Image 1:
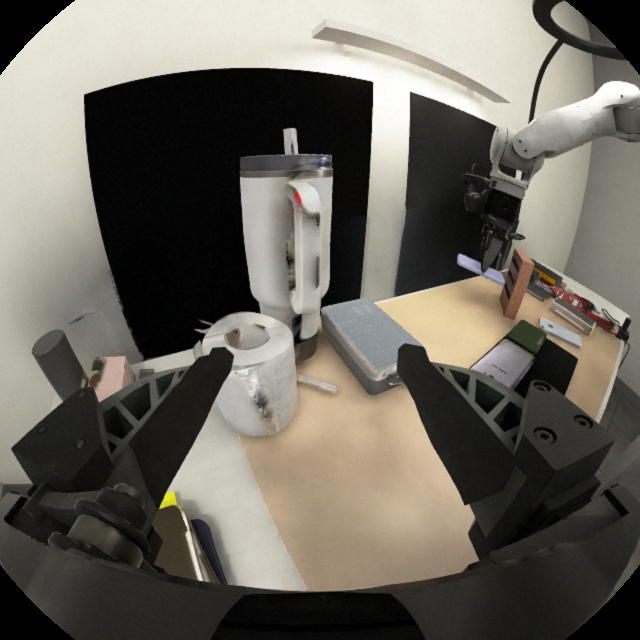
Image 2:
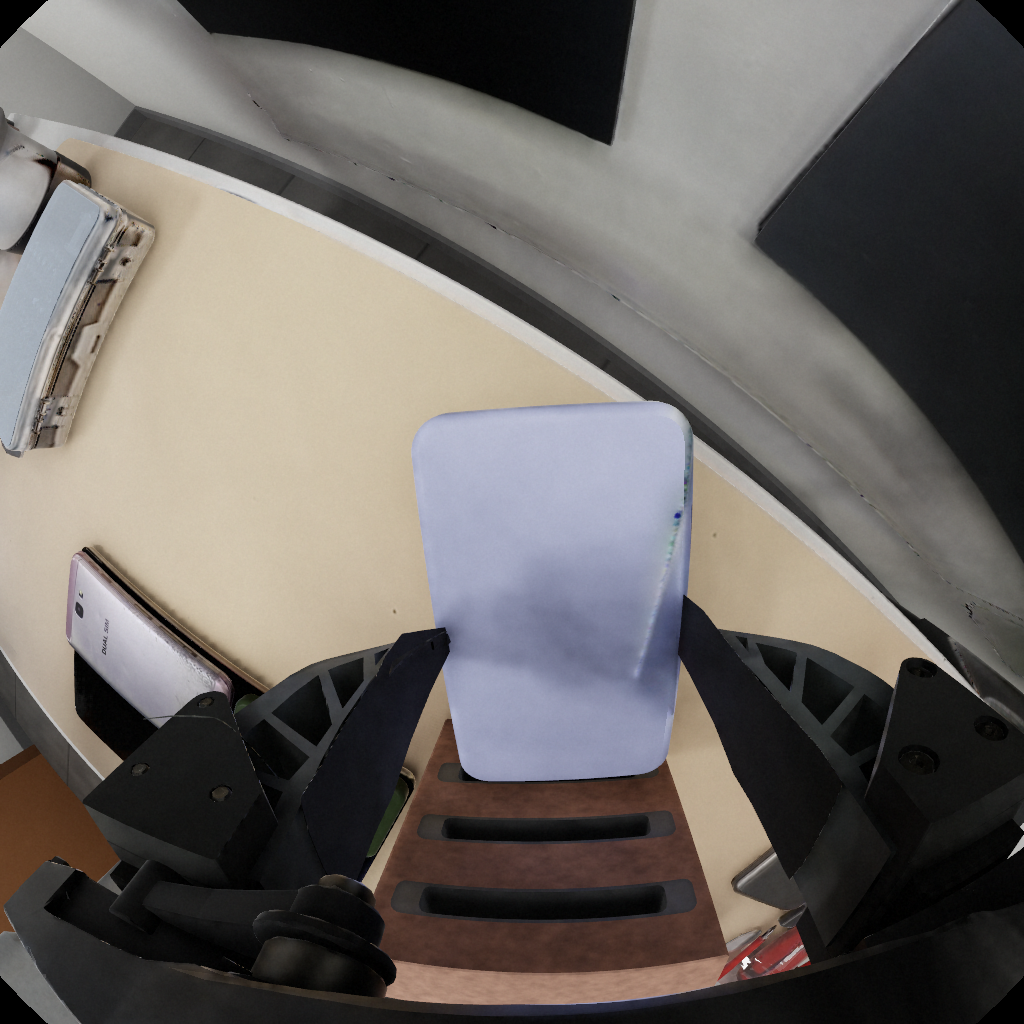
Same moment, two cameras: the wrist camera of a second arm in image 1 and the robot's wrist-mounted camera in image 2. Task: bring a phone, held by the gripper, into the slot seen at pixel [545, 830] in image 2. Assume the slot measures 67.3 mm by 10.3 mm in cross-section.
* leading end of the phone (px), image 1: (503, 279)
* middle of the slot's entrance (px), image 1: (511, 277)
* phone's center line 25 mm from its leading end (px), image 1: (493, 275)
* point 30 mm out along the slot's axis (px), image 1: (498, 273)
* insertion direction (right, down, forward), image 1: [0.89, 0.26, -0.37]
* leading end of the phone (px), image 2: (564, 773)
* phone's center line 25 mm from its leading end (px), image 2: (563, 718)
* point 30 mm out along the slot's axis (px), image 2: (542, 760)
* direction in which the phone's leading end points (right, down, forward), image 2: [0.07, 0.96, 0.28]
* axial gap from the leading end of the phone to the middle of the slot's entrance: 14.9 mm
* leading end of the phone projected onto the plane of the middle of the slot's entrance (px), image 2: (564, 805)
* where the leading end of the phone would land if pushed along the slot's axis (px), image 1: (509, 281)
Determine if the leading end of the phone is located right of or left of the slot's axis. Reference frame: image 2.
right
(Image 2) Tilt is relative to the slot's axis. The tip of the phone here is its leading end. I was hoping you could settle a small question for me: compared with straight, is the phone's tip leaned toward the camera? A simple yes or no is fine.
No
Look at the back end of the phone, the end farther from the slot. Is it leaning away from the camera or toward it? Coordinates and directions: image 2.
Toward it
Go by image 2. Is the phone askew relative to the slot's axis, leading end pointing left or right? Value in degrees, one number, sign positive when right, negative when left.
0
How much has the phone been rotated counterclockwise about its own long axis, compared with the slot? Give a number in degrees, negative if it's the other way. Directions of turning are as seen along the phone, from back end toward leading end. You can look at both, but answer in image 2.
1
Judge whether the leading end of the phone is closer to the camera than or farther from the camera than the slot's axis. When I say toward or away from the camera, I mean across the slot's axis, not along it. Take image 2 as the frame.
farther
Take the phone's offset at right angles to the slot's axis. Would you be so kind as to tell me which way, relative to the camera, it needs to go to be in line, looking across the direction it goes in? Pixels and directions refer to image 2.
Toward the camera
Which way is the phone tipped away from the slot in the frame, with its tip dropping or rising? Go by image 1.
dropping
